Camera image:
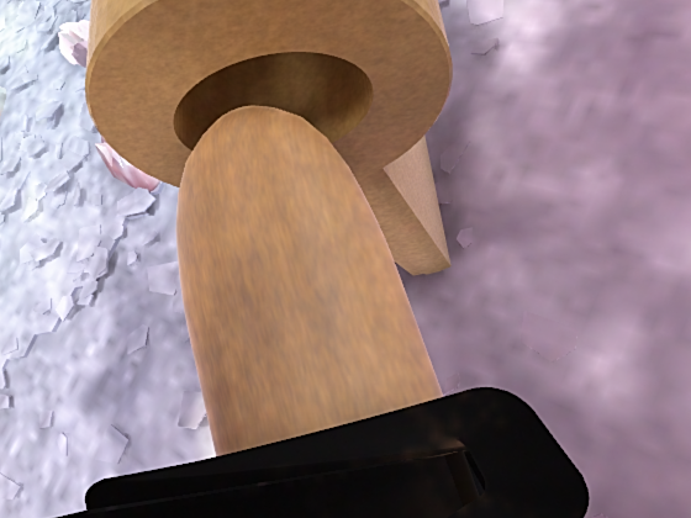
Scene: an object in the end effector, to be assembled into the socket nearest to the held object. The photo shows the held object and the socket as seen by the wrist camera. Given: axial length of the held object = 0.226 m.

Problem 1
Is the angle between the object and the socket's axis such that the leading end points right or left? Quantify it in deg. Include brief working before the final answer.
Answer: Leading end at [238, 118]
30 mm back along its center line: [293, 306]
If it were straight, that would be at [248, 310]
The difference has a component of 45.0 px right
At about 7.68 px/mm, that's 45.0 / 7.68 = 5.9 mm
Its rear end leans asin(5.9 / 30) = 11° that way, so its leading end points left
Answer: left, 11°
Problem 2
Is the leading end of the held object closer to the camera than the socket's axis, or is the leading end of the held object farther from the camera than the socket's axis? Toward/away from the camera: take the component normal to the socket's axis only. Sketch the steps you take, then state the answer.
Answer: Leading end at [238, 118], socket at [271, 115]
Gap along the axis ≈ 1.1 mm
Pushed straight in, it lands at [237, 112]
Its miss has a component of 5.0 px closer to the camera
Scale that way ≈ 4.05 px/mm
Offset = 5.0 / 4.05 = 1.2 mm
Answer: closer
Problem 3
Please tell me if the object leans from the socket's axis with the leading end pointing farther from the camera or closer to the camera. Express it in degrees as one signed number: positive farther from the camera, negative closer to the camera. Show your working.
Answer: If it were straight, the object would be seen about 54° from end-on
It's seen about 57° from end-on
Its rear end leans 57 - 54 = 3° farther from the camera, so its leading end points closer to the camera
Answer: -3
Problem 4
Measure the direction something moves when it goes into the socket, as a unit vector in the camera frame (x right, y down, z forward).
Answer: [-0.07, -0.92, 0.39]
